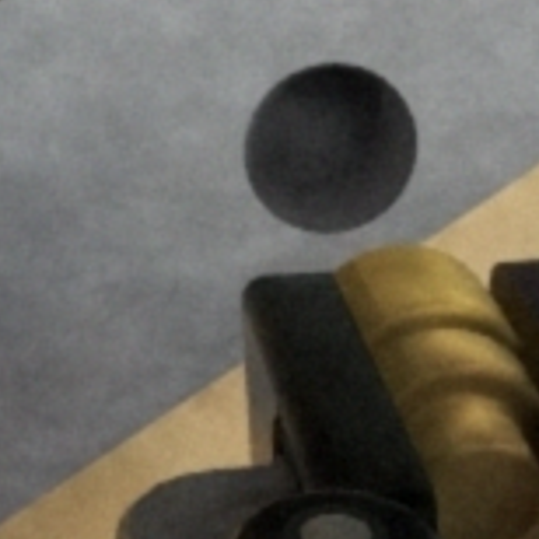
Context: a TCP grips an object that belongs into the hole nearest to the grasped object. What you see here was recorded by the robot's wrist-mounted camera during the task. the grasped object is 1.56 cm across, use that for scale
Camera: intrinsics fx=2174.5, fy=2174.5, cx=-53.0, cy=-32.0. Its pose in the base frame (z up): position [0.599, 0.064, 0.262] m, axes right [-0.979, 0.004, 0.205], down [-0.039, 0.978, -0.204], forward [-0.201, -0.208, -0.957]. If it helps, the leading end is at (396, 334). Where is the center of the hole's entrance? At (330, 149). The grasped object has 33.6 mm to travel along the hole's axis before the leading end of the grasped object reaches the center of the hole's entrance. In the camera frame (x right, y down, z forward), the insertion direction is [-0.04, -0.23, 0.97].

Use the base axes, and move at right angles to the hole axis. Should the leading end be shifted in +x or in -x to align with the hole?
-x
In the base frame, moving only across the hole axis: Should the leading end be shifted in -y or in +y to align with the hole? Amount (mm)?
-y, 4 mm
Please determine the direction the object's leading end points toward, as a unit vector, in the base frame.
[-0.14, -0.48, -0.87]
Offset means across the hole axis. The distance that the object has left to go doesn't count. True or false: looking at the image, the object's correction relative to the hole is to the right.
True
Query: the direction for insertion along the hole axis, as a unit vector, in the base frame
[-0.15, -0.42, -0.89]
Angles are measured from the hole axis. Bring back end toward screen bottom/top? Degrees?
Toward screen top, 3.6°
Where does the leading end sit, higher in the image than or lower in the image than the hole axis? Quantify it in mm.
Lower, 4 mm
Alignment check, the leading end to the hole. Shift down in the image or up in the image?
Up
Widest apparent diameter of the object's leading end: 200 px
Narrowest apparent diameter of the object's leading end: 179 px
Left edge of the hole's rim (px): (242, 150)
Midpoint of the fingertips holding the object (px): (408, 382)
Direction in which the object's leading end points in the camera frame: [-0.04, -0.29, 0.96]
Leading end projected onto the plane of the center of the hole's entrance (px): (308, 191)
